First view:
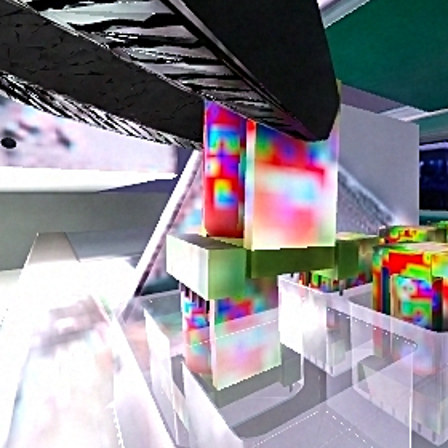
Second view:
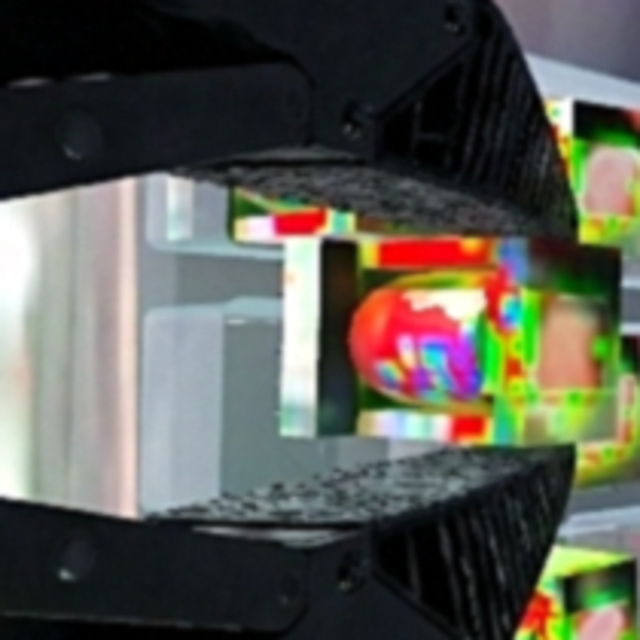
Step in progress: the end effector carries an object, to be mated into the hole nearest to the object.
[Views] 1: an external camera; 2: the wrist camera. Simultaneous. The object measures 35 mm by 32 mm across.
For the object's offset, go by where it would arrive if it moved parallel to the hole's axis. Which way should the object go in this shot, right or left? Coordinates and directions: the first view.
It should go right.

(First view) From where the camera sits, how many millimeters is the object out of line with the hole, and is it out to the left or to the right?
7.6 mm, to the left

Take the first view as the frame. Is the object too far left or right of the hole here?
left

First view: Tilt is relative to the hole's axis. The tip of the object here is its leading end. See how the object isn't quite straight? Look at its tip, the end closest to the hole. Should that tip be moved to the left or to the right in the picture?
Right

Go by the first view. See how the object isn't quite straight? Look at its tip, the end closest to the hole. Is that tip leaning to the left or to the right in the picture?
Left

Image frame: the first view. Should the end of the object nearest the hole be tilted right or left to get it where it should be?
right

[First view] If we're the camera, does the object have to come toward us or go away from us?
toward us

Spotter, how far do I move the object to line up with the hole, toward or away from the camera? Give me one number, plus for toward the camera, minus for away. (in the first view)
+11.2 mm
